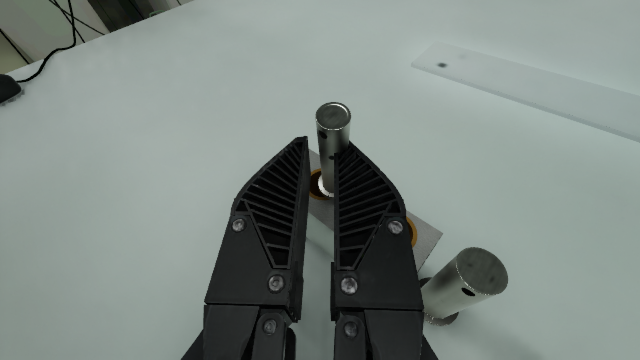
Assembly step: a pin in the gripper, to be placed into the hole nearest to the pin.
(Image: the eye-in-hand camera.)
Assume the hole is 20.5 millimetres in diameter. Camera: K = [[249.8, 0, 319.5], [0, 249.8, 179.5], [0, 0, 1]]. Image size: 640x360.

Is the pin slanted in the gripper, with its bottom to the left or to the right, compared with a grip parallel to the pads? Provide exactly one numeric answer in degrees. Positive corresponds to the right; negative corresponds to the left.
0
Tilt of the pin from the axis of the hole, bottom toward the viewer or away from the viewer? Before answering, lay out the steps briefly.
Bottom at x=333, y=184
50 mm back along its center line: x=333, y=136
If it were straight, that would be at x=332, y=119
The difference has a component of 15.6 px toward the viewer
At about 1.58 px/mm, that's 15.6 / 1.58 = 9.9 mm
Its top leans asin(9.9 / 50) = 11° that way, so its bottom points away from the viewer
Answer: away
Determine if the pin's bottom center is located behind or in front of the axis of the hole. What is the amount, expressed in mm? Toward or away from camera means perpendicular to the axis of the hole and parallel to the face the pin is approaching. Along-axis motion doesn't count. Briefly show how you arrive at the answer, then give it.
Bottom at x=333, y=184, hole at x=323, y=183
Gap along the axis ≈ 3.6 mm
Pushed straight in, it lands at x=334, y=188
Its miss has a component of 5.2 px toward the viewer
Scale that way ≈ 1.32 px/mm
Offset = 5.2 / 1.32 = 3.9 mm
Answer: 3.9 mm in front
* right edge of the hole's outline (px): x=340, y=182
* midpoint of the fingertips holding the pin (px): x=333, y=155
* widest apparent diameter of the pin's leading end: 32 px
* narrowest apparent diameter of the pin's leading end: 29 px
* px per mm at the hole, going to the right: 1.6
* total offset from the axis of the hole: 7.3 mm
